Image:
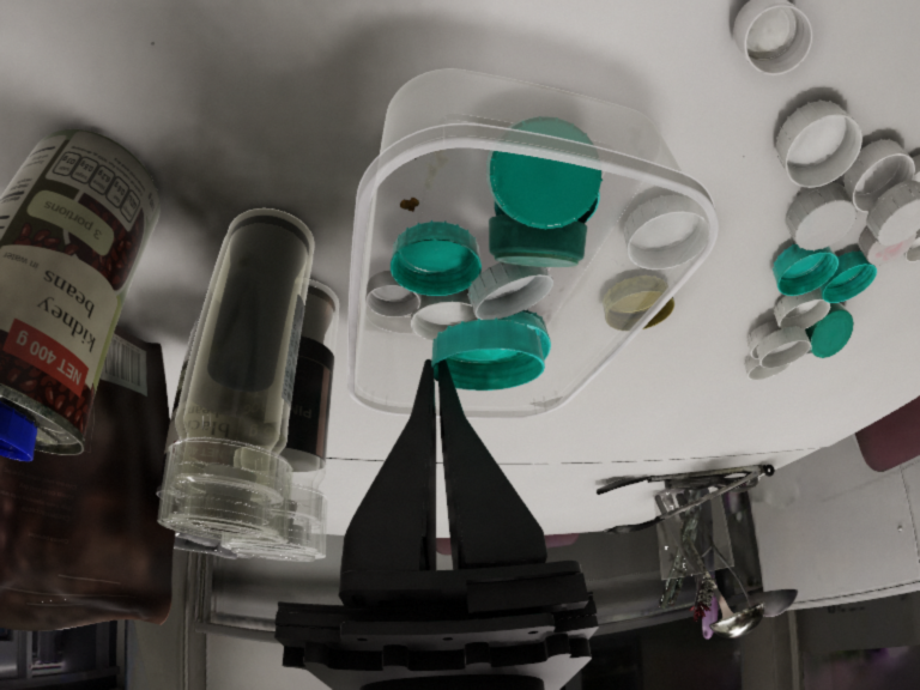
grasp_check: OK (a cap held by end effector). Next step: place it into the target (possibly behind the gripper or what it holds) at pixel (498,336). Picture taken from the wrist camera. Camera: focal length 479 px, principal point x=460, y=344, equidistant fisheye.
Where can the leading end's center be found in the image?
x=486, y=341

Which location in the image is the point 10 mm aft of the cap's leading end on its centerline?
x=487, y=367

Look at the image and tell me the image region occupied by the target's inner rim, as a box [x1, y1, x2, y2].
[353, 131, 743, 420]

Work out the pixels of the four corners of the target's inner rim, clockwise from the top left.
x=372, y=131, x=743, y=209, x=546, y=420, x=353, y=410

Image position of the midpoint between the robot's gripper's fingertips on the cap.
x=436, y=371

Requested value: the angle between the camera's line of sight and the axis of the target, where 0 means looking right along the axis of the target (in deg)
60°

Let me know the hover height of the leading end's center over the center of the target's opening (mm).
10.9 mm

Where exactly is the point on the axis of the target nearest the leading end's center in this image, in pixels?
x=500, y=360

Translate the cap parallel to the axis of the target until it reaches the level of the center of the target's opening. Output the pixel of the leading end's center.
x=484, y=316

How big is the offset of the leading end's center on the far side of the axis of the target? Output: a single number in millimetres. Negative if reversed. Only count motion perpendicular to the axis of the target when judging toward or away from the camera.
-15.8

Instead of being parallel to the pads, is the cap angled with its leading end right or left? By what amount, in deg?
right, 2°

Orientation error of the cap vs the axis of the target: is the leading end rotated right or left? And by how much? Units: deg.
right, 1°

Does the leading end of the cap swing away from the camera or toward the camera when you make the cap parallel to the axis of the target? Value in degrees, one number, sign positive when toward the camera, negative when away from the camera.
-5
